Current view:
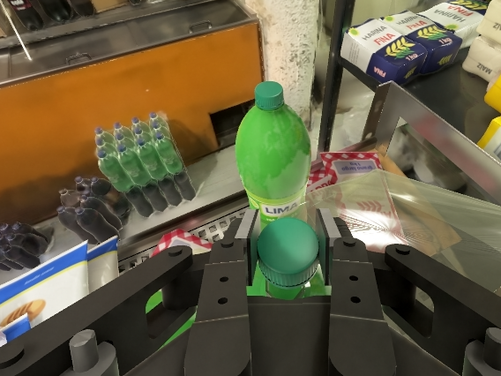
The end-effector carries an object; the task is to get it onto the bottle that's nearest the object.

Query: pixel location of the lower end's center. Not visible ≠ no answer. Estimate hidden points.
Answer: (288, 258)
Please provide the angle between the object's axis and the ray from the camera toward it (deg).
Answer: 25.7 degrees
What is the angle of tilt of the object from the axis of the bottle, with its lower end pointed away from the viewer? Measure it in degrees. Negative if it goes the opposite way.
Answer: -4.4
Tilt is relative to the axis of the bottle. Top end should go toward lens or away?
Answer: toward
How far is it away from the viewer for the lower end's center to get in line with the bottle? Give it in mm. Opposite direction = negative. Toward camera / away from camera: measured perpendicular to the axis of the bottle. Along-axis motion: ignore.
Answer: -0.1
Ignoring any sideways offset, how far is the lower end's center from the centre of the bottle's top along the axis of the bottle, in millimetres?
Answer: 35.9 mm
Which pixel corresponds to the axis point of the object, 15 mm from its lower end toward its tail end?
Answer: (288, 244)
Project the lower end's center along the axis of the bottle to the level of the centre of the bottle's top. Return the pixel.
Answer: (289, 280)
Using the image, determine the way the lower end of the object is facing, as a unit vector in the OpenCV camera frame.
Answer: [0.02, 0.71, 0.71]
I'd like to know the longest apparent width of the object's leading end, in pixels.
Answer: 60 px
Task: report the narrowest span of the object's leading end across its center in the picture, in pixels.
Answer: 57 px
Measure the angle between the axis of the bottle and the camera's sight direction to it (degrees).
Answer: 17.3 degrees
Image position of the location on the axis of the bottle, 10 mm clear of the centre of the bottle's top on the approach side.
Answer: (284, 275)
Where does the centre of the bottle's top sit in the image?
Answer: (284, 281)
